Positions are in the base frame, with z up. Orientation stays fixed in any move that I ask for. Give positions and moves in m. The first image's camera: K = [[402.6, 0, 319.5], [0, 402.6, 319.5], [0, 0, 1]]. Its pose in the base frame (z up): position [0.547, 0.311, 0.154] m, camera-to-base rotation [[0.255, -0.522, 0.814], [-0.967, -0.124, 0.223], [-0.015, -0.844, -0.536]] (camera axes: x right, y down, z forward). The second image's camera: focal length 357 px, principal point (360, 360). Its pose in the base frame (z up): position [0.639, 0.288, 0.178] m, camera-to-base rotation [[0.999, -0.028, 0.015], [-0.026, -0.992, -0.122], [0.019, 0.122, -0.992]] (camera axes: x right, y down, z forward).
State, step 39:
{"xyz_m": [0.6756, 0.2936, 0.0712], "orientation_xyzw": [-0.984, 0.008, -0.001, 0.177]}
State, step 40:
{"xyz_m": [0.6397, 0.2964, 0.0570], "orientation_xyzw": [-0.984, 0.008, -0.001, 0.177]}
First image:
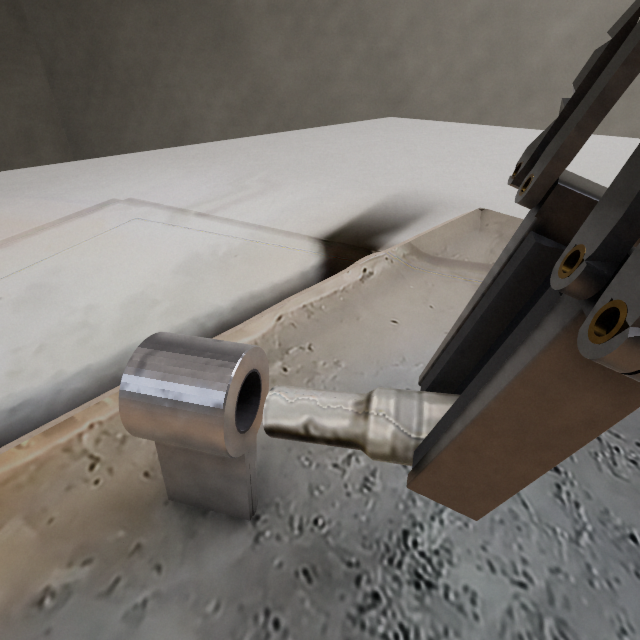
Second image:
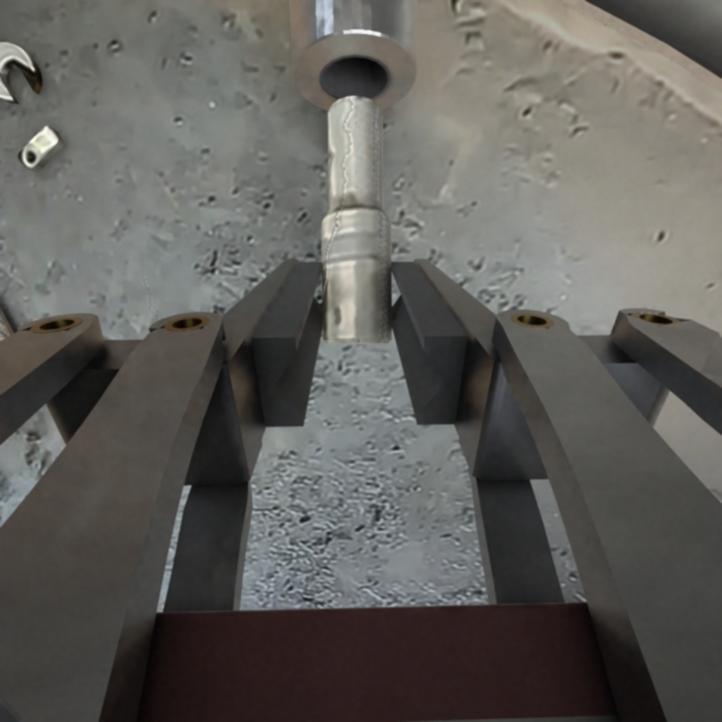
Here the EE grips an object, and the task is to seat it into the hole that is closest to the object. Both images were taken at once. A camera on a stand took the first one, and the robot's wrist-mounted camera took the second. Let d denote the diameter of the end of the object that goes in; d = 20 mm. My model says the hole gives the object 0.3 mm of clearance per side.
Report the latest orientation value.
[-0.984, 0.008, -0.001, 0.177]
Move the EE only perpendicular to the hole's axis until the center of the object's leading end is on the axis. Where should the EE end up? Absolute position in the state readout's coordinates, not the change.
[0.6400, 0.2964, 0.0593]
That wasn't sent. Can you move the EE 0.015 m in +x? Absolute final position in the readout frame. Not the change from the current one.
[0.6547, 0.2964, 0.0570]
